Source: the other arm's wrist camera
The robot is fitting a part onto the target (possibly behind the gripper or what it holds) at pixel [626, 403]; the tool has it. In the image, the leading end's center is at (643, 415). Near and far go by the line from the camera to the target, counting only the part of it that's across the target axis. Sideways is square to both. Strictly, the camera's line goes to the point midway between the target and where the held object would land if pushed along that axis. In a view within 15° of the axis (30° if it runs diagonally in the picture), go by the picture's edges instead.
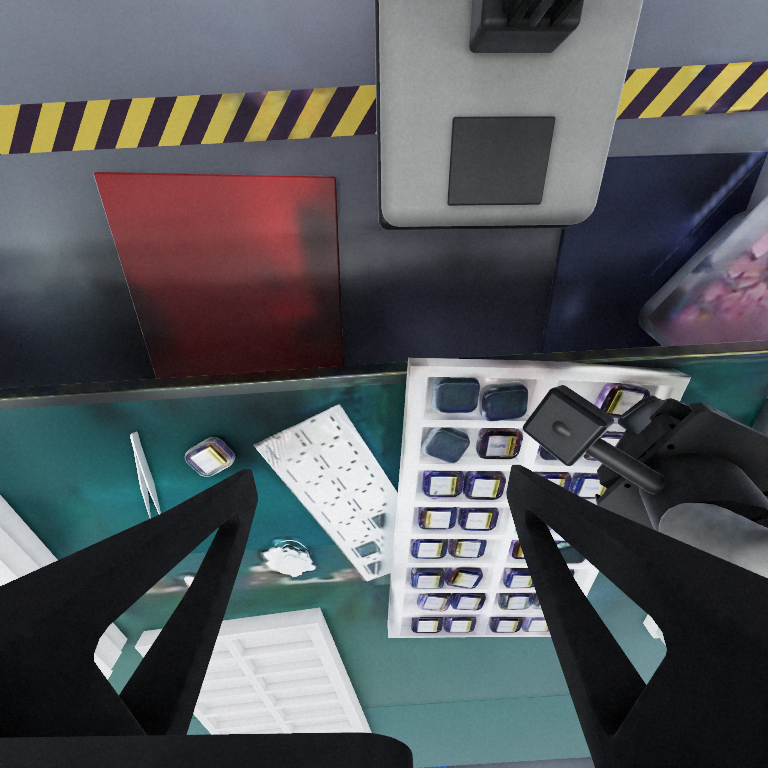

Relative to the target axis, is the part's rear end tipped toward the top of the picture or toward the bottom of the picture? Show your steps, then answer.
Leading end at (643, 415)
10 mm back along its center line: (652, 423)
If it were straight, that would be at (651, 421)
The difference has a component of 1.1 px toward the bottom of the picture
At about 1.2 px/mm, that's 1.1 / 1.2 = 0.9 mm
Its rear end leans asin(0.9 / 10) = 5° that way, so its leading end points toward the top of the picture
So: Down
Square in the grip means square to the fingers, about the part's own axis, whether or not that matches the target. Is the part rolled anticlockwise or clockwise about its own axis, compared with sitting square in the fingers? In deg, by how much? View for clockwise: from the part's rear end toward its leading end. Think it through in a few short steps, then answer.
Across its leading end, its midline runs from (625, 429) to (662, 401)
Square in the fingers, that would run from (628, 430) to (658, 400)
So it's rolled about 16° clockwise
So: Clockwise, 16 degrees
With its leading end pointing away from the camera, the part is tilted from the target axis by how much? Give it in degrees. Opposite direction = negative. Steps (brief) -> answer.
If it were straight, the part would be seen about 49° from end-on
It's seen about 60° from end-on
Its rear end leans 60 - 49 = 11° further from the camera, so its leading end points nearer to the camera
So: -11
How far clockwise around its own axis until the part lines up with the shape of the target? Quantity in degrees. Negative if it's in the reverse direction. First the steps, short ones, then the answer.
Across its leading end, its midline runs from (625, 429) to (662, 401)
Matched to the target, that would run from (631, 431) to (656, 399)
So it's rolled about 24° clockwise
So: -24
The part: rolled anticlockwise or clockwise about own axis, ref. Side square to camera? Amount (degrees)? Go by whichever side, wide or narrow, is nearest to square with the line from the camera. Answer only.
Anticlockwise, 1 degree
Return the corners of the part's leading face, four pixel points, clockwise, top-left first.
(613, 421), (650, 391), (673, 410), (636, 437)
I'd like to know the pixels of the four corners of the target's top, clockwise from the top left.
(618, 389), (645, 394), (632, 416), (606, 413)
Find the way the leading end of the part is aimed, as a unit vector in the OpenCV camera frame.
[-0.14, -0.57, 0.81]
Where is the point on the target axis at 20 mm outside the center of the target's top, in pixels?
(640, 413)
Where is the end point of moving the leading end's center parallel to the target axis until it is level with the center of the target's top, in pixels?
(623, 402)
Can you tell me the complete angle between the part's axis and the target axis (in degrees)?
13 degrees
